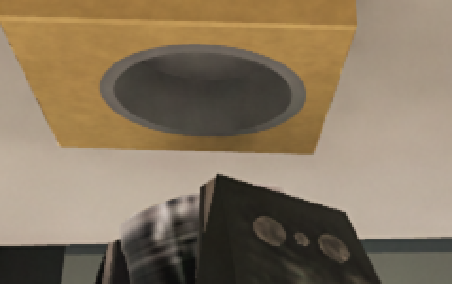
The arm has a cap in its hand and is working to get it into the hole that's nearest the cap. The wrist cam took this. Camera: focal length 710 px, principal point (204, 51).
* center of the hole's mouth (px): (203, 96)
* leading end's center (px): (202, 209)
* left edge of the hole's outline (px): (114, 92)
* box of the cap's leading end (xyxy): [118, 182, 283, 233]
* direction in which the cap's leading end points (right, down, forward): [-0.23, -0.89, 0.40]
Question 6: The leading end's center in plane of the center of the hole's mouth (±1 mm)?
no
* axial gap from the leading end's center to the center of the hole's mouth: 17.8 mm
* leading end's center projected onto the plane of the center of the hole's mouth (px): (205, 122)
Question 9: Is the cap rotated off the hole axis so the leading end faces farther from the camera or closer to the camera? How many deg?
closer, 6°
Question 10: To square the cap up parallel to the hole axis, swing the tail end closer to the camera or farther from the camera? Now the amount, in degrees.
closer, 6°
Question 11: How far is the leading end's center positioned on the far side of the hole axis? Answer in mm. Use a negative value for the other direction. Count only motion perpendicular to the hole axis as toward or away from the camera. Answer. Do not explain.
11.7
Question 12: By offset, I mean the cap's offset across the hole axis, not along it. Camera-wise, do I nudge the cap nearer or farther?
nearer
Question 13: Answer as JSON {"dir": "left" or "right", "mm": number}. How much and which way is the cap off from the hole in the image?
{"dir": "right", "mm": 0.7}
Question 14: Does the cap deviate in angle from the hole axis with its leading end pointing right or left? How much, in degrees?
left, 15°
